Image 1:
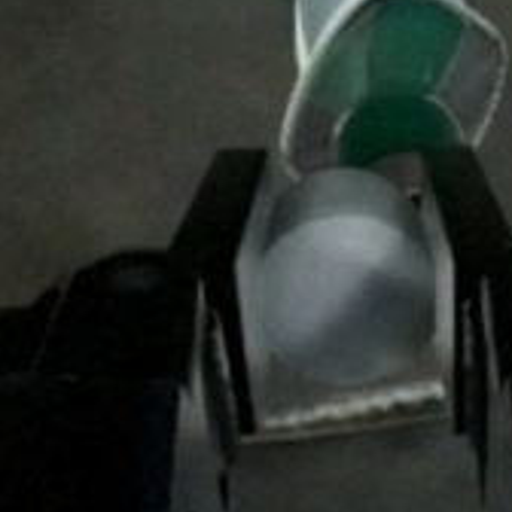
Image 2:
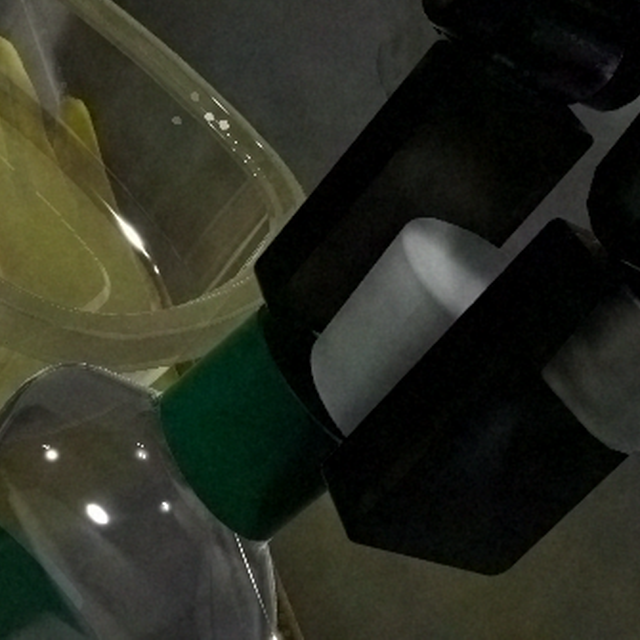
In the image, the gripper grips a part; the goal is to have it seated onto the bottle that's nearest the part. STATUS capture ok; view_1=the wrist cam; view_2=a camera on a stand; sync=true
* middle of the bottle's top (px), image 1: (408, 206)
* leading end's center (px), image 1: (343, 246)
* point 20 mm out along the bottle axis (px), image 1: (423, 295)
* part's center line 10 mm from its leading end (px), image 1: (344, 275)
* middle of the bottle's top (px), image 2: (317, 375)
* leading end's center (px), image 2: (398, 414)
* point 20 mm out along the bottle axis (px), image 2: (443, 267)
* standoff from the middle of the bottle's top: 6.5 mm
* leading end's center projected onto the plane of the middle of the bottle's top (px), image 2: (355, 449)
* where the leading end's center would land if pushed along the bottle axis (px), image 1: (342, 219)
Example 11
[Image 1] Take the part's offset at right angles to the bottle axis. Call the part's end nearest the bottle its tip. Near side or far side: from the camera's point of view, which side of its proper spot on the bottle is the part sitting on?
Far side
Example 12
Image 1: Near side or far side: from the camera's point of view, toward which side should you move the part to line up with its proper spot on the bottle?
Near side
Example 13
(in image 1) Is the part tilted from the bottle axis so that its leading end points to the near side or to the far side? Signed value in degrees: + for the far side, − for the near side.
15
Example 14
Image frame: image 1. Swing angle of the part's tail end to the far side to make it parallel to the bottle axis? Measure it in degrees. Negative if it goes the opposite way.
15
